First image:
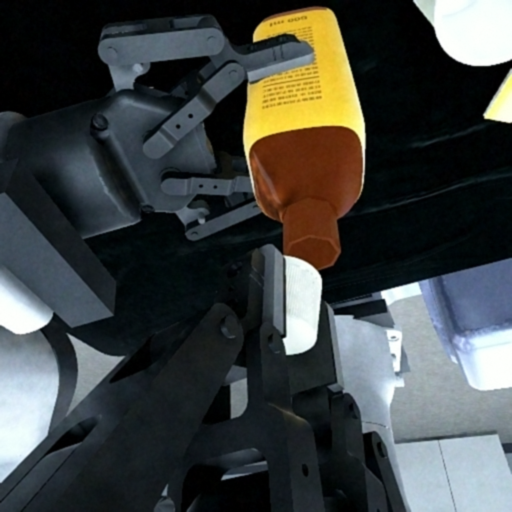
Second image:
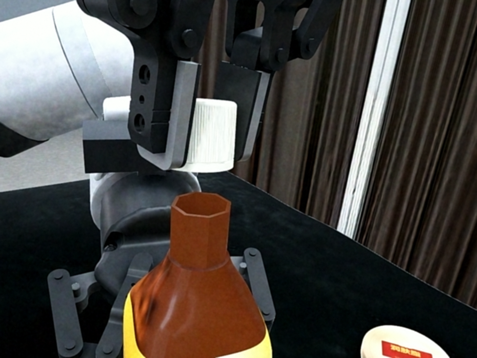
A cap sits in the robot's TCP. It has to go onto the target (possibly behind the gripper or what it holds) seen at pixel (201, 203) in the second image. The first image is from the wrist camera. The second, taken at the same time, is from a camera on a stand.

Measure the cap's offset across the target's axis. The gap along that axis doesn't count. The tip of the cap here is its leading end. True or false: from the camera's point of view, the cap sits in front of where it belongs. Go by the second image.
False
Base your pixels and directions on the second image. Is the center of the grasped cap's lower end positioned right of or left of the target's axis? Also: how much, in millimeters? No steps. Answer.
left, 2.9 mm
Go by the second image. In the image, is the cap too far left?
Yes
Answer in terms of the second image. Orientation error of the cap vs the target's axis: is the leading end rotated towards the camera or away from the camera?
towards
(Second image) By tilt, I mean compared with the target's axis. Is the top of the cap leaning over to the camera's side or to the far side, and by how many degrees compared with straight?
To the far side, 8.2 degrees.
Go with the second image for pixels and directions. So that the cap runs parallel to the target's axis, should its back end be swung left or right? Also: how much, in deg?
right, 0.6 deg
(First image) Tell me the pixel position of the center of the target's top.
[311, 254]
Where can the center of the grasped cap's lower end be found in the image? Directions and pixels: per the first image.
[284, 279]
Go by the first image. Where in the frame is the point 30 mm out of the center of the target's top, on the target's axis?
[315, 317]
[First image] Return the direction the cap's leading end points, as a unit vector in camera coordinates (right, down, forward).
[0.19, -0.74, 0.64]
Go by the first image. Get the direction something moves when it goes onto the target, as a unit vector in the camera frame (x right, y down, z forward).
[0.05, -0.76, 0.65]
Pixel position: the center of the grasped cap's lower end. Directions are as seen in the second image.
[196, 164]
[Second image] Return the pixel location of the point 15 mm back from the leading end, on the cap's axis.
[198, 126]
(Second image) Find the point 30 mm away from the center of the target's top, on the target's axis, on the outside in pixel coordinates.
[206, 127]
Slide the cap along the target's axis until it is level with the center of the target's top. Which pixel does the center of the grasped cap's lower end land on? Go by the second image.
[195, 192]
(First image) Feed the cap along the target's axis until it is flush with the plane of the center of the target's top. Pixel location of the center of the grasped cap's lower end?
[284, 256]
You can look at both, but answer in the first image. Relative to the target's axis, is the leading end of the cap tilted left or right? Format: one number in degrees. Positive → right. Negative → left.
8.2
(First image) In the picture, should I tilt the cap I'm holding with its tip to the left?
Yes
